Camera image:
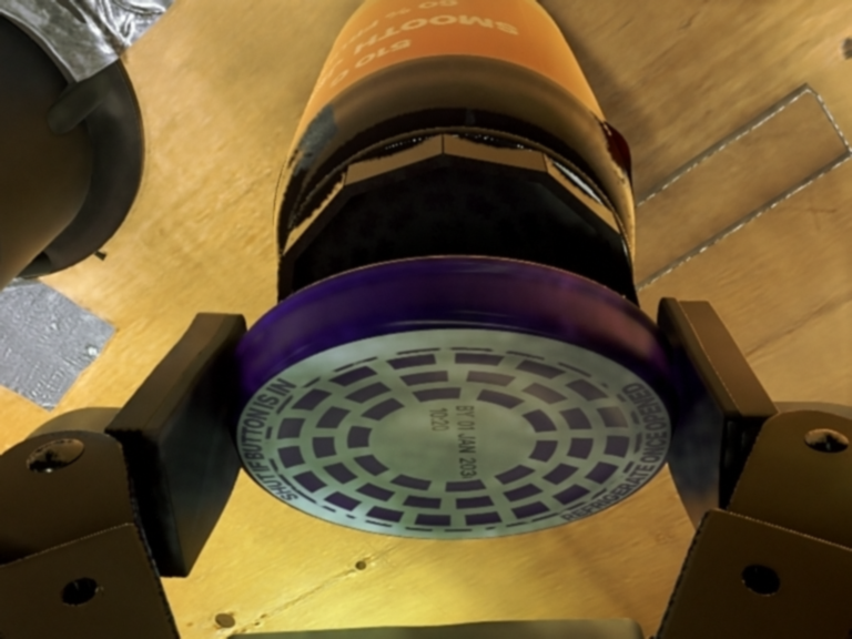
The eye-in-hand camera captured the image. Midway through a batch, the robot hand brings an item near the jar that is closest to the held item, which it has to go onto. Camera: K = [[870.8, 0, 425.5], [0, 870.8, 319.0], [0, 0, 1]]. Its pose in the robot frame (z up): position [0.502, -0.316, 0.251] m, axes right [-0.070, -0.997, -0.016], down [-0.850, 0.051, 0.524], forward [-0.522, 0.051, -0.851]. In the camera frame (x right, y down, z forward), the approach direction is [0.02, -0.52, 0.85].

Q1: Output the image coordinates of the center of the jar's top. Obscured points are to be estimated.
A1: [456, 328]
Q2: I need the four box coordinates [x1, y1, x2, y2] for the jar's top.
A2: [275, 156, 641, 467]
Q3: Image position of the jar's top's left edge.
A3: [272, 331]
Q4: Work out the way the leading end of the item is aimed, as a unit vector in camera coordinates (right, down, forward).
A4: [0.00, -0.80, 0.60]
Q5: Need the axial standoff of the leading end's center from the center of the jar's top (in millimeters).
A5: 14 mm
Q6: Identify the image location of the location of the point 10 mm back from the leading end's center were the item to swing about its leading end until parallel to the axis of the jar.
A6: [452, 440]
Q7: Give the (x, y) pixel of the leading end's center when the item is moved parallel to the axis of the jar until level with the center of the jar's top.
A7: [451, 347]
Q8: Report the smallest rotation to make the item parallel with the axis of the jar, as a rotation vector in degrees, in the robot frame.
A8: [1, 22, 0]
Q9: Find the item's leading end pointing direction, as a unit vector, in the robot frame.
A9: [0.37, -0.01, -0.93]
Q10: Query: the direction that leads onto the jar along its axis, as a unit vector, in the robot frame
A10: [0.00, 0.00, -1.00]
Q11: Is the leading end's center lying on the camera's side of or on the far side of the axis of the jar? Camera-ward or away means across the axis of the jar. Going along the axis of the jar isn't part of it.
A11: far side
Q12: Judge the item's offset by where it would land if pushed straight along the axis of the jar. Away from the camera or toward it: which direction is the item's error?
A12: Away from the camera.
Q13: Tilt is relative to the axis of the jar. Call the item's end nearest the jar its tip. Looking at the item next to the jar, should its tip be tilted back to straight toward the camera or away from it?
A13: Its tip should be tilted back away from the camera.
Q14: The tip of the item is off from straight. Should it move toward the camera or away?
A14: away
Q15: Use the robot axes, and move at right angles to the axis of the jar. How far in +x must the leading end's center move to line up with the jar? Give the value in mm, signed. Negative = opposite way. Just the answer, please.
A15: 4
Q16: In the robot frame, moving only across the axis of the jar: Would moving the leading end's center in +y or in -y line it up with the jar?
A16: -y
